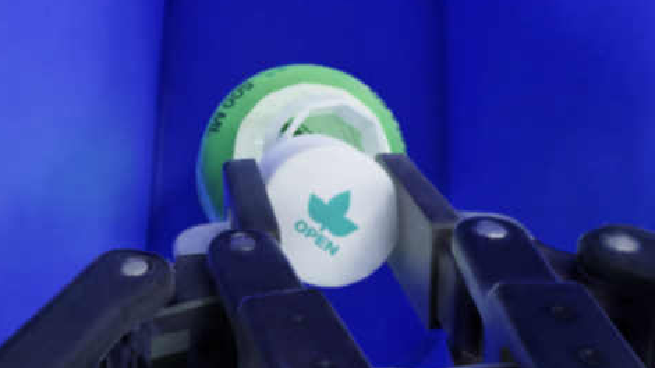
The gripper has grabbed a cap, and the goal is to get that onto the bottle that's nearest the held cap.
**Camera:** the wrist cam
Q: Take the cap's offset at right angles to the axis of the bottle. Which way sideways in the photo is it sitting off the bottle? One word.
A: left
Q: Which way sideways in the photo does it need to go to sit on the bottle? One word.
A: right
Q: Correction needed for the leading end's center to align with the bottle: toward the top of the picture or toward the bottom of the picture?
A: Up
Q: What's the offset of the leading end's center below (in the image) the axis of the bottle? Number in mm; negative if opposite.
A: +12
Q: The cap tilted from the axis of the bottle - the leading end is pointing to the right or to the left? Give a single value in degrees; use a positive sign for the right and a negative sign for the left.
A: -2
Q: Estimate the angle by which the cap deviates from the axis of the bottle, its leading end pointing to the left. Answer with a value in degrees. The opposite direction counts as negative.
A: +2
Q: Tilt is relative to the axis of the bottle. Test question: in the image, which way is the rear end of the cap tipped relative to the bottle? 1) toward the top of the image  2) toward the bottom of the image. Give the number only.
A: 2
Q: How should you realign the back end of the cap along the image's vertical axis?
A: Tilt it up
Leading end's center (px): [311, 197]
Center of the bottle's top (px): [336, 146]
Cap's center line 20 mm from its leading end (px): [329, 215]
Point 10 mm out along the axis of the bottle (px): [344, 142]
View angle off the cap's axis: 15°
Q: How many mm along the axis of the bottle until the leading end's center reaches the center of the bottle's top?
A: Hard to tell from nearly end-on: about 0 to 12 mm. A side view would settle it.
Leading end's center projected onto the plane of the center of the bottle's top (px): [307, 198]
